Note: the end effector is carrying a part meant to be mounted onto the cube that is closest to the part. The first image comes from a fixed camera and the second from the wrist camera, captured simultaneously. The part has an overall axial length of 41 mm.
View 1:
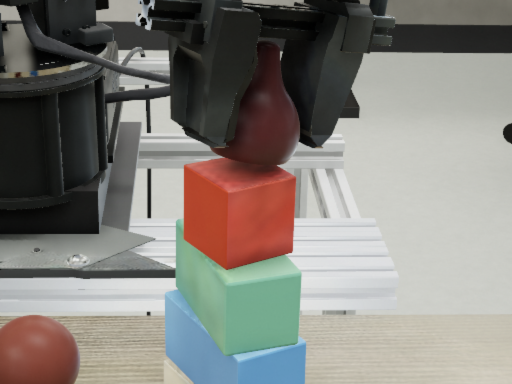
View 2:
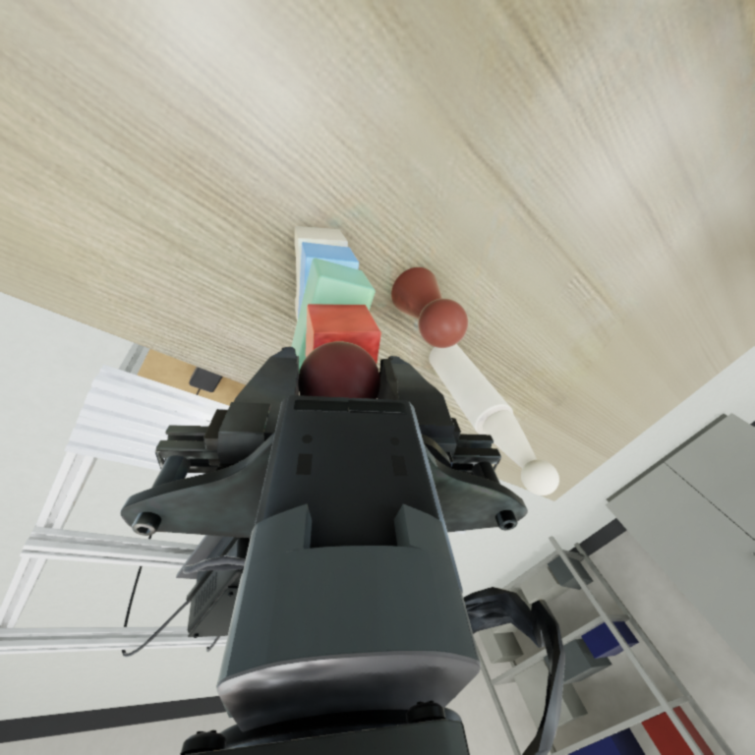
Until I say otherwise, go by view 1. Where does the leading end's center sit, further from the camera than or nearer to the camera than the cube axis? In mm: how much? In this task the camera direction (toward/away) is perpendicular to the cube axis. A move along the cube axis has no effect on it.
2.1 mm further
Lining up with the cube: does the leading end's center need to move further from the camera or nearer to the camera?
nearer
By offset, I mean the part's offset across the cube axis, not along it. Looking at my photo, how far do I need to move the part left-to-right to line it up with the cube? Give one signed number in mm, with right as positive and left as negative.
-3.0 mm
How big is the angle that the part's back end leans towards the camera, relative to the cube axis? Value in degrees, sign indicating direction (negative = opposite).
-7
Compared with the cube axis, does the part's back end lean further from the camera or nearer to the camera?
further
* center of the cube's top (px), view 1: (240, 170)
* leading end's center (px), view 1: (249, 154)
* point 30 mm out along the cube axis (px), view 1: (241, 88)
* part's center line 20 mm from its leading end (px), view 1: (258, 99)
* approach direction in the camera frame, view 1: [-0.02, 0.93, 0.37]
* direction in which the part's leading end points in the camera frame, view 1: [-0.16, 0.95, 0.25]
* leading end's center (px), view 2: (340, 369)
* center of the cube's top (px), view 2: (346, 362)
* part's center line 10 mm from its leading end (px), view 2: (339, 383)
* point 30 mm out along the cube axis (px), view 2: (361, 406)
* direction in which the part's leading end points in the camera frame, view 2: [-0.07, -0.59, 0.80]
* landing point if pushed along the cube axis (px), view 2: (338, 362)
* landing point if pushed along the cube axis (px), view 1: (248, 168)
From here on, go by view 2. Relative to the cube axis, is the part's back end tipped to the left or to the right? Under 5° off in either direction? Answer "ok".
left
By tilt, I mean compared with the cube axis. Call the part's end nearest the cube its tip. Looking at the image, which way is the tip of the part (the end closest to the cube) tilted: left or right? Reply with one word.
right
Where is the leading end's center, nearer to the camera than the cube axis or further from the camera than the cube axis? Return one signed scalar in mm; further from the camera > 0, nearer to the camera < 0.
-1.1
